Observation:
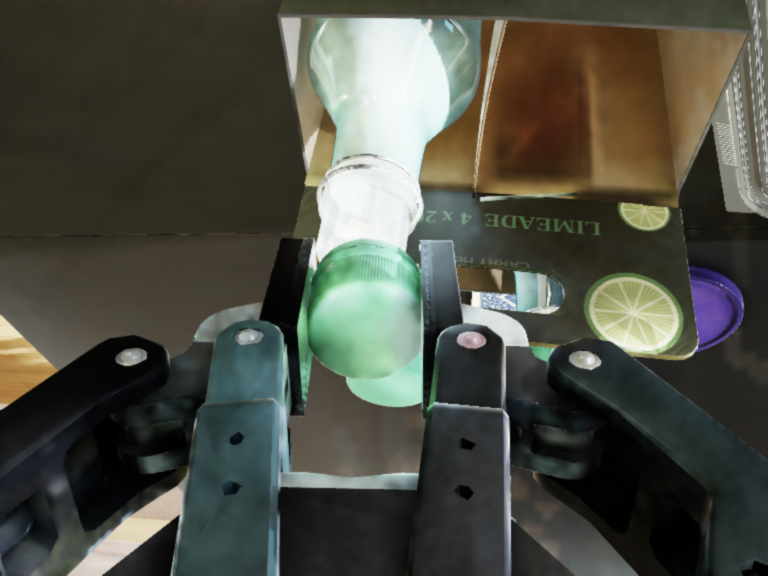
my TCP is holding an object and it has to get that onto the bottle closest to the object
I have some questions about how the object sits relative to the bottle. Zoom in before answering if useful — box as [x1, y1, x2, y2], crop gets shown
[240, 200, 450, 410]
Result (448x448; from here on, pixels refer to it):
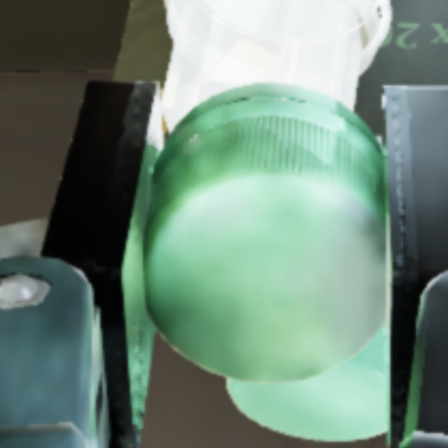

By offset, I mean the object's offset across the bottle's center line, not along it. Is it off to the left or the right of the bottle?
right

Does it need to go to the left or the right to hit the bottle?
left

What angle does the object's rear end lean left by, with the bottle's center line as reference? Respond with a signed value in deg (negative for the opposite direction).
-3

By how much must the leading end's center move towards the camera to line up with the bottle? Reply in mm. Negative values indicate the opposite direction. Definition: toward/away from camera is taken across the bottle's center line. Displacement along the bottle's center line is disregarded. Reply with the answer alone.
0.2

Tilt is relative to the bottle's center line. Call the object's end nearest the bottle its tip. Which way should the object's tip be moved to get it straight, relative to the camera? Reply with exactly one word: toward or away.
toward

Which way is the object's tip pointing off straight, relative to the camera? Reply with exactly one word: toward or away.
away

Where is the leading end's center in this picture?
(272, 185)

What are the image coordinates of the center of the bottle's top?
(255, 130)

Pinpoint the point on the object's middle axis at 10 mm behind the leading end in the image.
(269, 236)

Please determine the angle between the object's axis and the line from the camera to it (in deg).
31

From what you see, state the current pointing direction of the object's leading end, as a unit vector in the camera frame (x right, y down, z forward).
[0.02, -0.52, 0.86]

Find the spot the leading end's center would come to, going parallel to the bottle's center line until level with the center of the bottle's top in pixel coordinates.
(280, 135)

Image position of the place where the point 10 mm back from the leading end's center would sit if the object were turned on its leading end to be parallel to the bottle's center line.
(259, 264)
